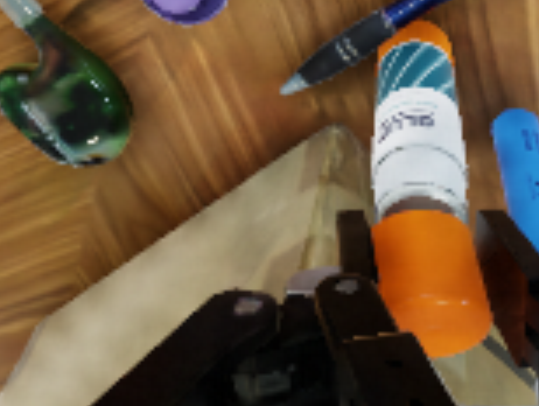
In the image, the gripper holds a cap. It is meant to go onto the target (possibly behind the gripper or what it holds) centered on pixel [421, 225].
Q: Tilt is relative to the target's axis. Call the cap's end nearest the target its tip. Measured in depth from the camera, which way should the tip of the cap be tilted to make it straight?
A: Away from the camera

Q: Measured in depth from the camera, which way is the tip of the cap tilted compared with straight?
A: Toward the camera

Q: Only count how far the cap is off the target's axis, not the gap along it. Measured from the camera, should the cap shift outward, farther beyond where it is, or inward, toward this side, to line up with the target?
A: Inward

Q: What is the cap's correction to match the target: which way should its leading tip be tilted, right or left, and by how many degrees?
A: Right, 7 degrees

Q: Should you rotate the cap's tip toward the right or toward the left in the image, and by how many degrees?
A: Toward the right, 7°

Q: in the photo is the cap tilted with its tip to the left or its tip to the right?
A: left
